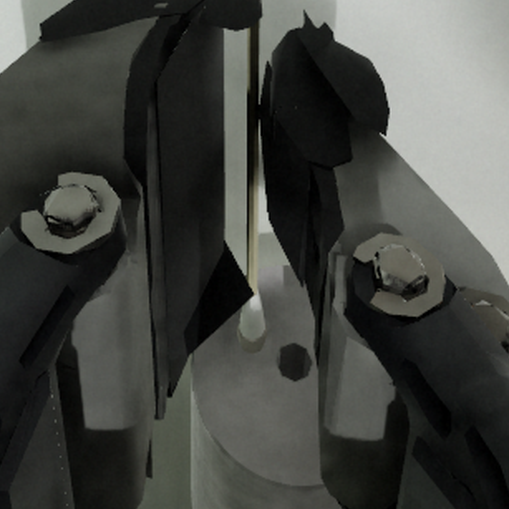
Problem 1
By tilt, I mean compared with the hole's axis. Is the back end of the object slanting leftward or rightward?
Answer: It slants leftward.
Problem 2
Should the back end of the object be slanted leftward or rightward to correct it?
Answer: It should be slanted rightward.
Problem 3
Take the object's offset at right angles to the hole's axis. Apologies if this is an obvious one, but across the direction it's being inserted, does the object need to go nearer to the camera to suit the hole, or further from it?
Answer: further
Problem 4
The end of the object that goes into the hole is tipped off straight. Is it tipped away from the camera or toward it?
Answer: toward
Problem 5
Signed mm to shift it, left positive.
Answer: -8 mm
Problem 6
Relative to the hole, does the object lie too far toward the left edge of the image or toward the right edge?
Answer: It lies too far toward the left edge.
